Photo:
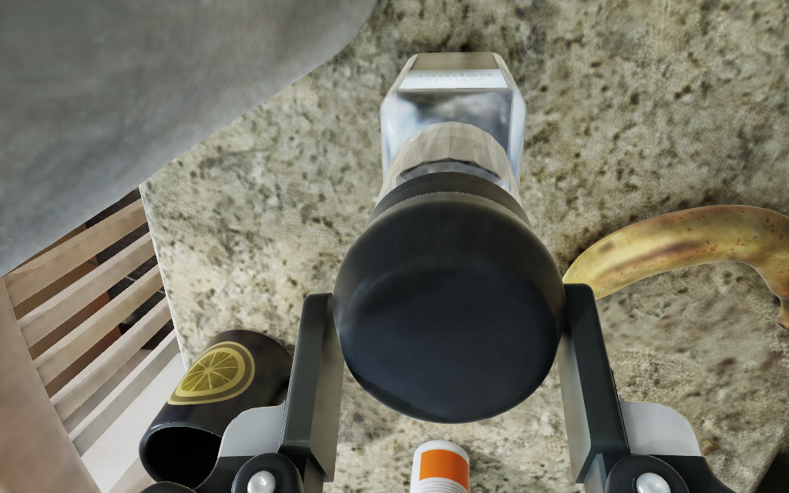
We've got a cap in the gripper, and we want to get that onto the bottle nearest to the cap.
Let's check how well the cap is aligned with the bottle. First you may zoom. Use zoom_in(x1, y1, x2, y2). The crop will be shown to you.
zoom_in(330, 30, 660, 360)
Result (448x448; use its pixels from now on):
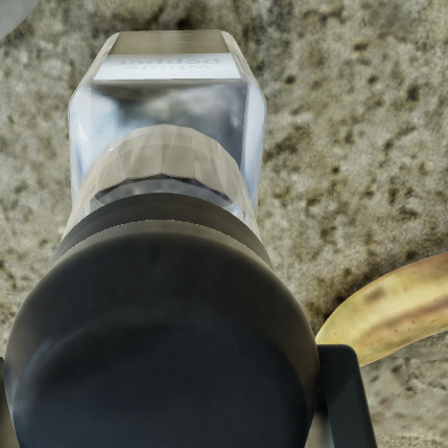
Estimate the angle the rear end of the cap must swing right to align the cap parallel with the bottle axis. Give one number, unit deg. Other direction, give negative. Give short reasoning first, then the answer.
Leading end at (158, 302)
30 mm back along its center line: (157, 387)
If it were straight, that would be at (154, 390)
The difference has a component of 2.9 px right
At about 6.04 px/mm, that's 2.9 / 6.04 = 0.5 mm
Its rear end leans asin(0.5 / 30) = 1° that way, so its leading end points left
Final answer: -1
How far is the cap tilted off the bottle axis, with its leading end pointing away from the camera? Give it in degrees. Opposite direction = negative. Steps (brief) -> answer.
Leading end at (158, 302)
30 mm back along its center line: (157, 387)
If it were straight, that would be at (154, 390)
The difference has a component of 2.7 px toward the camera
At about 4.88 px/mm, that's 2.7 / 4.88 = 0.6 mm
Its rear end leans asin(0.6 / 30) = 1° that way, so its leading end points away from the camera
Final answer: 1
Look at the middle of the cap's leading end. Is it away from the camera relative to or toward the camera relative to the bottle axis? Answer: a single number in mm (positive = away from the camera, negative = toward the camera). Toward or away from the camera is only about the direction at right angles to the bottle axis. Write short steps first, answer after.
Leading end at (158, 302), bottle at (158, 275)
Gap along the axis ≈ 6.6 mm
Pushed straight on, it lands at (159, 287)
Its miss has a component of 12.2 px away from the camera
Scale that way ≈ 4.17 px/mm
Offset = 12.2 / 4.17 = 2.9 mm
Final answer: 2.9
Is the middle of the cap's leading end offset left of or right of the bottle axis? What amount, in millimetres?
right, 0.3 mm
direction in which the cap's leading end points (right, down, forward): [0.10, -0.46, 0.88]
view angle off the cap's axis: 28°
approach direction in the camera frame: [0.12, -0.48, 0.87]
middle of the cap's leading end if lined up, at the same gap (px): (158, 290)
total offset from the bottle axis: 2.9 mm
